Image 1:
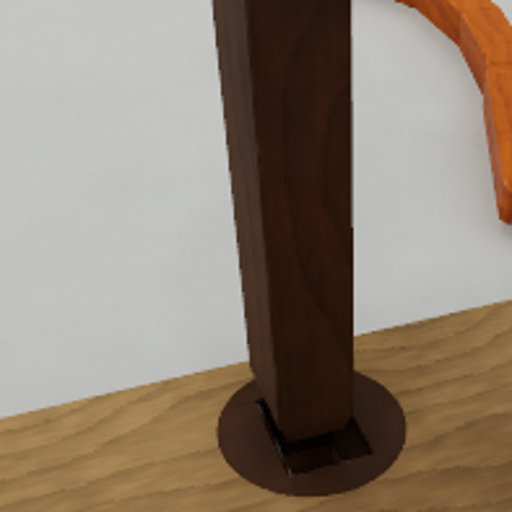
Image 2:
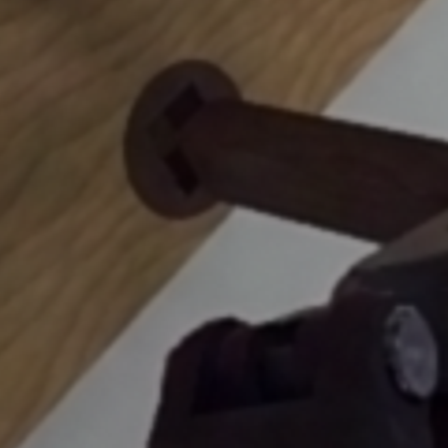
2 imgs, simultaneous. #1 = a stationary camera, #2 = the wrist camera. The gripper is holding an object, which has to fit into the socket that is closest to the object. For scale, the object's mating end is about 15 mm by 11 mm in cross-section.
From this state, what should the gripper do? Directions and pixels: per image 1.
Move the object 1.4 mm to the right and 1.4 mm nearer to the camera. Then push it straight in.
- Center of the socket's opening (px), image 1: (312,426)
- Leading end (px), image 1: (301,409)
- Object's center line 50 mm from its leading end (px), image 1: (282,73)
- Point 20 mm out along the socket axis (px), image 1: (308,320)
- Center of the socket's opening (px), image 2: (188,139)
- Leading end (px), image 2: (204,145)
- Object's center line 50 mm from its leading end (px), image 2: (426,197)
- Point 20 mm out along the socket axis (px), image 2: (267,155)
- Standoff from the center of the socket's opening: 2.3 mm
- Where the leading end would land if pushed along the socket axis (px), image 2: (196,143)
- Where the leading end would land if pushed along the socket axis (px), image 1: (302,420)
